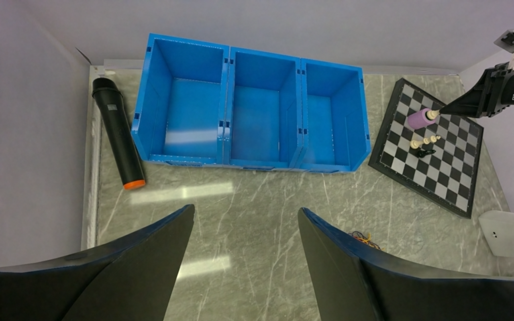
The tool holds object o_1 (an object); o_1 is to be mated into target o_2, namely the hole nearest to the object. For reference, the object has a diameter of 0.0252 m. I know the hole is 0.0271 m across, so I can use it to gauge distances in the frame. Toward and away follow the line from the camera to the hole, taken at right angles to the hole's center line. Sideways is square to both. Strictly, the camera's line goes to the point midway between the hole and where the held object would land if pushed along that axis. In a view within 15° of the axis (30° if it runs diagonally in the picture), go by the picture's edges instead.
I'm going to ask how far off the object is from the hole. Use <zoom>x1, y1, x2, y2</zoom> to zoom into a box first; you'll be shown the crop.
<zoom>360, 60, 460, 160</zoom>
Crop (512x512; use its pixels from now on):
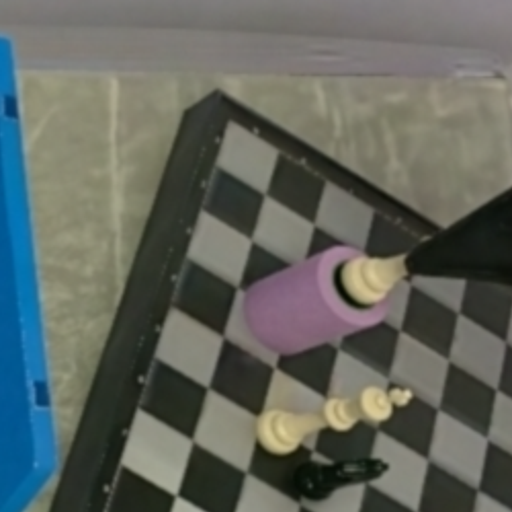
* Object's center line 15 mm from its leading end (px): [392, 269]
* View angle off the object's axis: 62 degrees

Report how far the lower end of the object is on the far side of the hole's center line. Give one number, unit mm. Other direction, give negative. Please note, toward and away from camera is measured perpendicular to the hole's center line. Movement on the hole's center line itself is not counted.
2.4

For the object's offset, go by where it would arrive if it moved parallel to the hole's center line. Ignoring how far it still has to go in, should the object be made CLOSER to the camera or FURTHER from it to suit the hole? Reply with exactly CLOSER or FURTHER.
CLOSER
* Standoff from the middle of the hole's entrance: 1.1 mm
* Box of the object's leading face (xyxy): [341, 261, 378, 304]
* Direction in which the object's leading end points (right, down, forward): [-0.22, 0.22, 0.95]
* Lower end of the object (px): [359, 282]
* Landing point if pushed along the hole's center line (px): [357, 283]
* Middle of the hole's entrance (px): [354, 285]
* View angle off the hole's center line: 58 degrees
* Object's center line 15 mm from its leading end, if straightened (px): [391, 269]
